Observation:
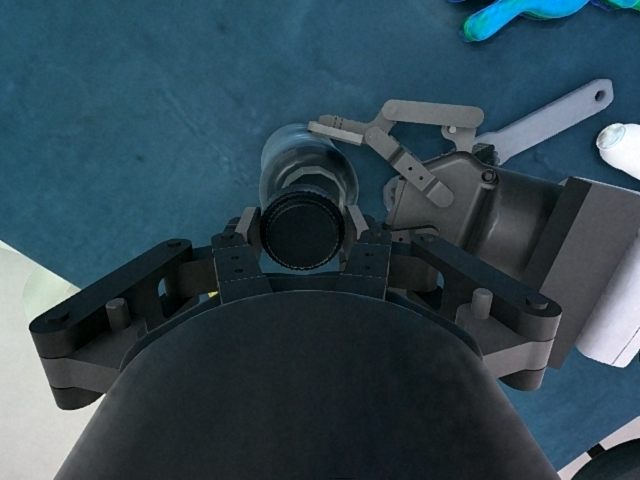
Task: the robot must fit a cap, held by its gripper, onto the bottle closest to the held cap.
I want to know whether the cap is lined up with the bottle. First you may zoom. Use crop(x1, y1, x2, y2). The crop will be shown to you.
crop(200, 150, 360, 310)
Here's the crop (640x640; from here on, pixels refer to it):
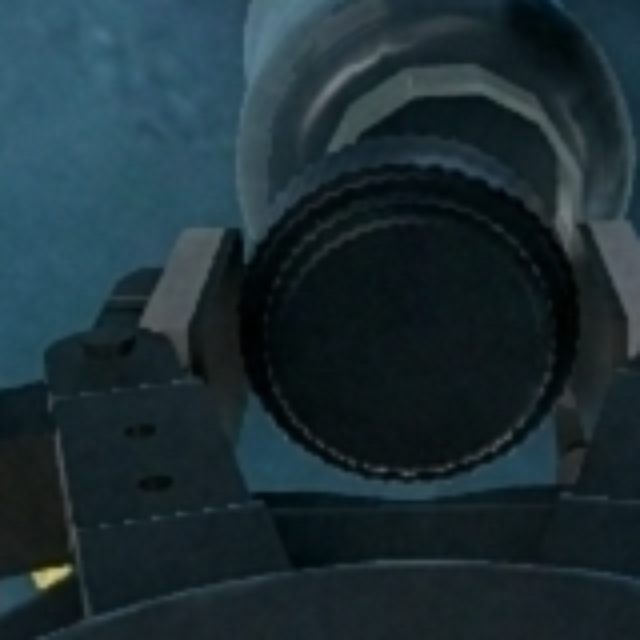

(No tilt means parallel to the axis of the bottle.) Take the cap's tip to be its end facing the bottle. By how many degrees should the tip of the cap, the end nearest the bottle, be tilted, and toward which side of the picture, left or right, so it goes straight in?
4° to the left

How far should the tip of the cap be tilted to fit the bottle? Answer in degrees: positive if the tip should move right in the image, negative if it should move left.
-4°

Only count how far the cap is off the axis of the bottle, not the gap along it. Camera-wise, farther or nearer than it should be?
Farther

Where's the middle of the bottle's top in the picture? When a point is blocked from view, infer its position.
[452, 214]

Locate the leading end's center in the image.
[408, 290]

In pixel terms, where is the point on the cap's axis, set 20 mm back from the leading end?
[408, 348]

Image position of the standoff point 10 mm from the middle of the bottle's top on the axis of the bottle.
[459, 237]

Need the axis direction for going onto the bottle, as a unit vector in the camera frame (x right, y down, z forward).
[-0.11, -0.38, 0.92]

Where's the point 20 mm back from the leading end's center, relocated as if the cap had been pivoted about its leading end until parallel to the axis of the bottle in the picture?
[419, 348]

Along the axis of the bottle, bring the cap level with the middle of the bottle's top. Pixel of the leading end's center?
[404, 266]
